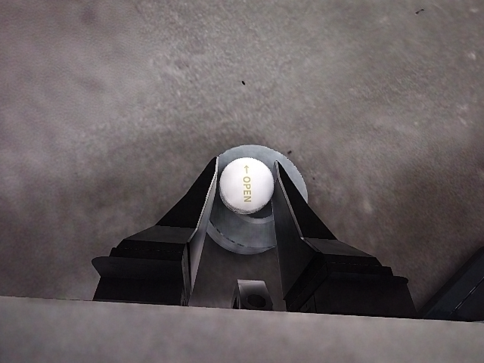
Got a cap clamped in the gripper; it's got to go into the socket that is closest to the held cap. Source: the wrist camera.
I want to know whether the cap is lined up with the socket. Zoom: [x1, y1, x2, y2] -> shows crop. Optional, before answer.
[150, 120, 310, 280]
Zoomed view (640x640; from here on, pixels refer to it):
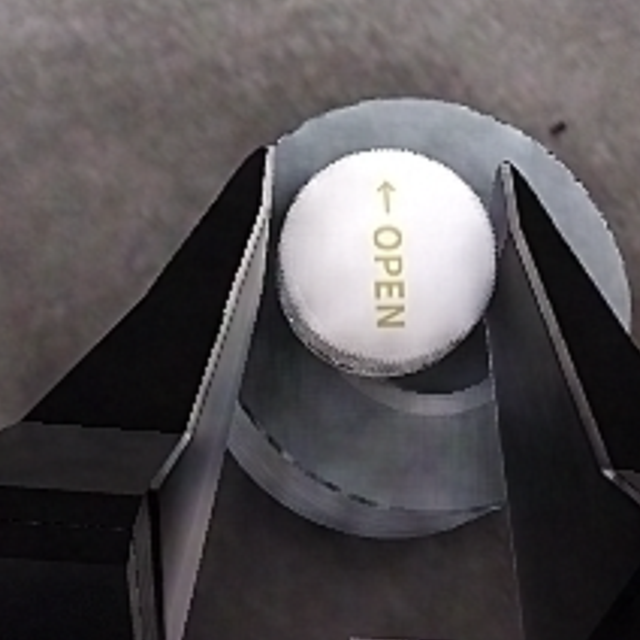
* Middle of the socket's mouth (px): (427, 291)
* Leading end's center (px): (378, 275)
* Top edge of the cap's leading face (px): (379, 177)
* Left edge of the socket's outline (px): (324, 285)
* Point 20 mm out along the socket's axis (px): (461, 246)
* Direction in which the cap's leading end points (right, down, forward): [-0.10, 0.22, 0.97]
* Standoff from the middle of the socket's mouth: 5.8 mm
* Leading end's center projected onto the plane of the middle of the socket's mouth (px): (371, 287)
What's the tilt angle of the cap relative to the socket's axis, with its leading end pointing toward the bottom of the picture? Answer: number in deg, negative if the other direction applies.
-8
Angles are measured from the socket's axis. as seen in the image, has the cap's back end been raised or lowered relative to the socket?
it's been lowered.
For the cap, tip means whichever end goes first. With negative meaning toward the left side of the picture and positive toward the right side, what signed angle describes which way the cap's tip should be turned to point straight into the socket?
-5°
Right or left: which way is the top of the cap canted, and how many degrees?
Left, 5 degrees
